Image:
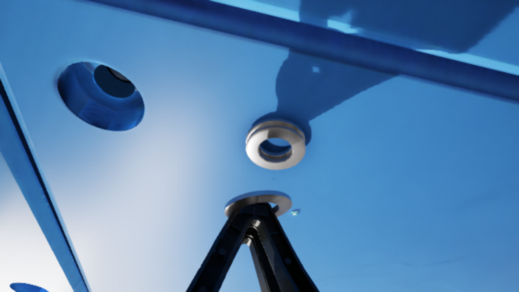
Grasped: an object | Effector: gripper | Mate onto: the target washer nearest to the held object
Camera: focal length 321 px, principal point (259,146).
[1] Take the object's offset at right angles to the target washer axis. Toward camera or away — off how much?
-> 3.5 mm away from the camera.

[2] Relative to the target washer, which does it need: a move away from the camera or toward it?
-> toward

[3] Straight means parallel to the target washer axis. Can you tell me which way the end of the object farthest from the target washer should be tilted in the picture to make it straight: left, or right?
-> Left

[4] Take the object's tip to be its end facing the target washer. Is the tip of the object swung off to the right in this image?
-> No.

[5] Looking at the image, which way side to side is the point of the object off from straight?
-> Left

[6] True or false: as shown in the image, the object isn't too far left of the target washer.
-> False

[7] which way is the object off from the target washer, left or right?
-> left

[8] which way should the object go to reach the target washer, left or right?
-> right

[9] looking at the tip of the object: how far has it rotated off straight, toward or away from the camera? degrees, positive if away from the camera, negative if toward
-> -13°

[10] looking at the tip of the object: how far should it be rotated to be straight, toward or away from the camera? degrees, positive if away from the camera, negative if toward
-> +13°
